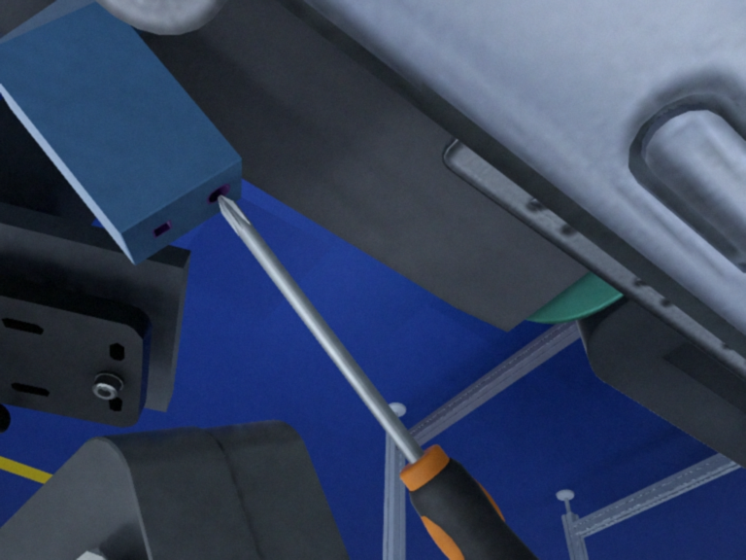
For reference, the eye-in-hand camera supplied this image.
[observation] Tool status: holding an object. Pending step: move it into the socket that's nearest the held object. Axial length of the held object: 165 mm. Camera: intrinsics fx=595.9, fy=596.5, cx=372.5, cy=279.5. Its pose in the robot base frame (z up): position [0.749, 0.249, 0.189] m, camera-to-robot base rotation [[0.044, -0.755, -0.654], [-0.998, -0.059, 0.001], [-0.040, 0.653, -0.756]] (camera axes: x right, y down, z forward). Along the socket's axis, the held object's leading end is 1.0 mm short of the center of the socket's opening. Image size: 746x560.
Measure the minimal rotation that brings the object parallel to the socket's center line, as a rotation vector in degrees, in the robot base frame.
[3, -2, 0]
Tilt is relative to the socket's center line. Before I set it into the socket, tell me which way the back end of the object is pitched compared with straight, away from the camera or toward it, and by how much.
Toward the camera by 2.1°
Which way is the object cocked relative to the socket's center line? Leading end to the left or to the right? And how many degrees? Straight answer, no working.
Right, 2.5°
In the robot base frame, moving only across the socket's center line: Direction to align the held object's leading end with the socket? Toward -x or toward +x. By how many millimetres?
0 mm
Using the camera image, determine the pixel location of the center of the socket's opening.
(218, 194)
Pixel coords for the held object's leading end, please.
(220, 196)
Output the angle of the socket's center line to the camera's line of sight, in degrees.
68.3°
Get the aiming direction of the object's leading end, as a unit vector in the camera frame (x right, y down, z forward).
[-0.61, -0.78, 0.15]
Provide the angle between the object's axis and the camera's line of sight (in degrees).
66.5°
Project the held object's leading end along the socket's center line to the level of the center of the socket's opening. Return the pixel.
(217, 193)
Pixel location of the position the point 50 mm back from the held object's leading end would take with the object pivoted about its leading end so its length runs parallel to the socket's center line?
(347, 351)
